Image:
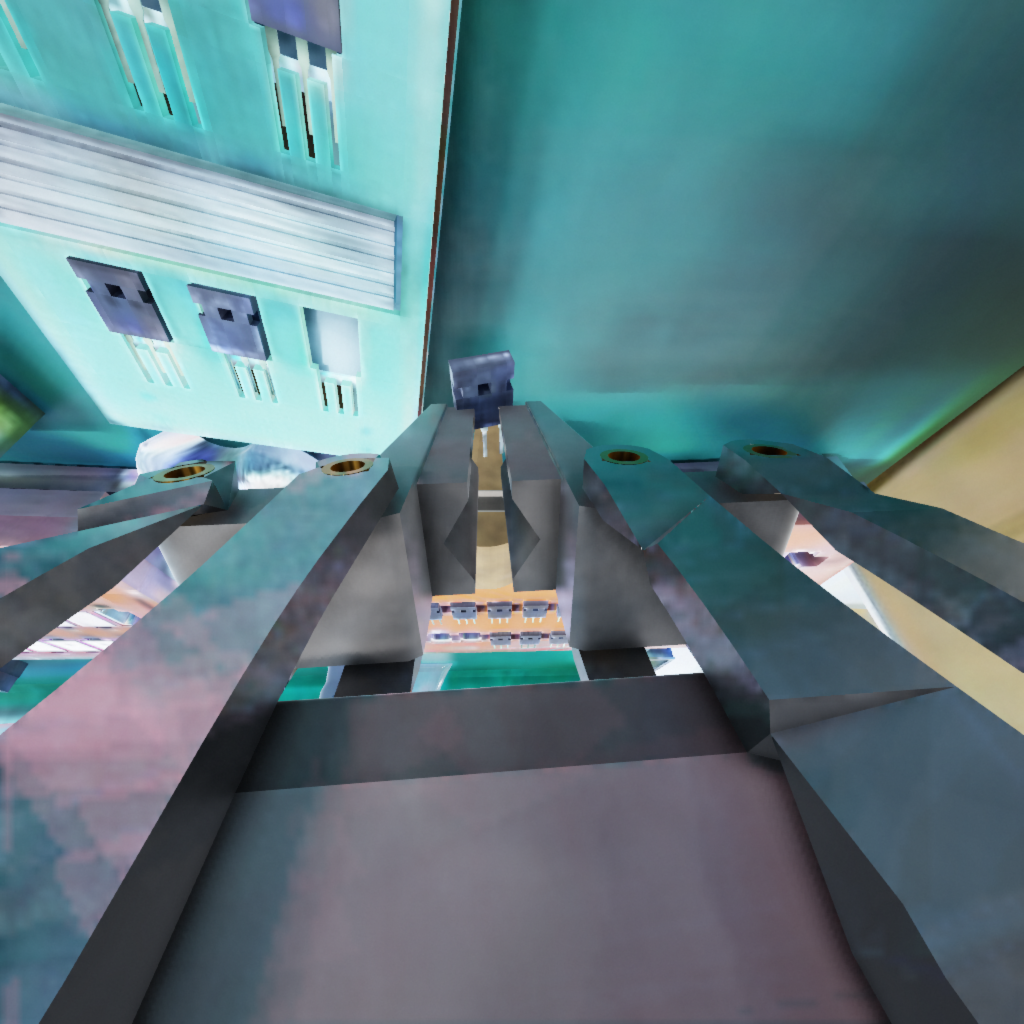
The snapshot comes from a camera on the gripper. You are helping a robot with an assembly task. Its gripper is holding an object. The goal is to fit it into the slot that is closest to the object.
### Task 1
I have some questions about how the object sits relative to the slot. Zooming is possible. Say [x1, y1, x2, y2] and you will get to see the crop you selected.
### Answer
[360, 330, 600, 570]
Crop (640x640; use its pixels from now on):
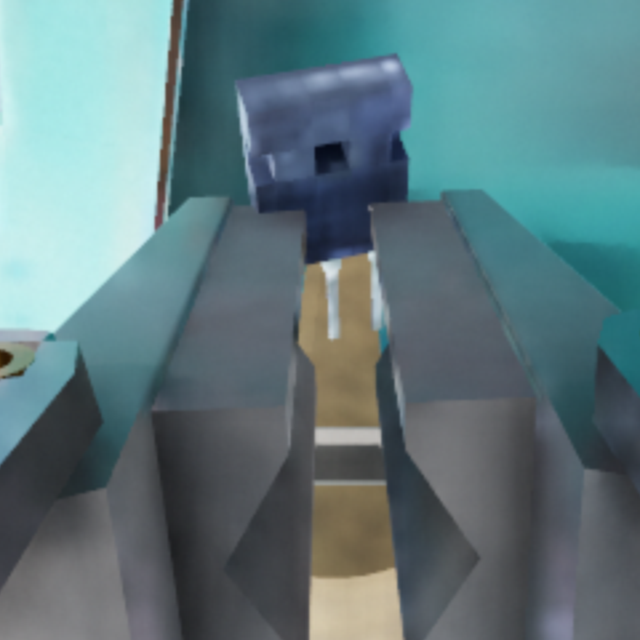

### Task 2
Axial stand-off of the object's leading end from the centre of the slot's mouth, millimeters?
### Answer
22.8 mm

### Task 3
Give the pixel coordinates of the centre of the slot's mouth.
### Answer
(336, 455)

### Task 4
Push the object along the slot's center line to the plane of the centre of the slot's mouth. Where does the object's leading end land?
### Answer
(338, 451)

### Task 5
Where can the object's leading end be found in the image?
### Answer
(334, 337)

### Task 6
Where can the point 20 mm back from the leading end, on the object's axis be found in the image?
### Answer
(329, 216)

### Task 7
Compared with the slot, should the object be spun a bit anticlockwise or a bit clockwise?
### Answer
clockwise

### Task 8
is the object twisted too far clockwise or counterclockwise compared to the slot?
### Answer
counterclockwise

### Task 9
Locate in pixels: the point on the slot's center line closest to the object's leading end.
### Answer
(332, 341)

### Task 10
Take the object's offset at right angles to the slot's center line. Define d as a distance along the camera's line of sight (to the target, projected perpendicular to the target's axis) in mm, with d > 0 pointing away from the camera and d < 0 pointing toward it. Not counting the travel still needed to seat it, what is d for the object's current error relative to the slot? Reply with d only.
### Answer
0.7

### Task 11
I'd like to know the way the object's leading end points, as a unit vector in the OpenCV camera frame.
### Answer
[-0.03, 0.53, 0.85]

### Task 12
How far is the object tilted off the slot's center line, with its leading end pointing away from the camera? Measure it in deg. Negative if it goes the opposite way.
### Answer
4

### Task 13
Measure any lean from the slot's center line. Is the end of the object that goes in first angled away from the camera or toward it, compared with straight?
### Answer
away

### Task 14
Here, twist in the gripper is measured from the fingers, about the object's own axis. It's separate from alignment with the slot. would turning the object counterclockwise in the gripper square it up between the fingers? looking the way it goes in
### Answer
no

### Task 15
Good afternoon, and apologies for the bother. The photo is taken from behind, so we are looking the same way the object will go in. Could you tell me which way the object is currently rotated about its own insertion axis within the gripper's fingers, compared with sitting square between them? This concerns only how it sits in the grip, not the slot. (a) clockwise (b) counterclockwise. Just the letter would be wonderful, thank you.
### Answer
b

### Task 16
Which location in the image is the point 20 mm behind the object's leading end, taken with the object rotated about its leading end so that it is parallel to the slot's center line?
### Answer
(330, 206)

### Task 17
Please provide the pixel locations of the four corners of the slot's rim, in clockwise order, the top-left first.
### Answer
(267, 430), (405, 430), (407, 481), (263, 481)
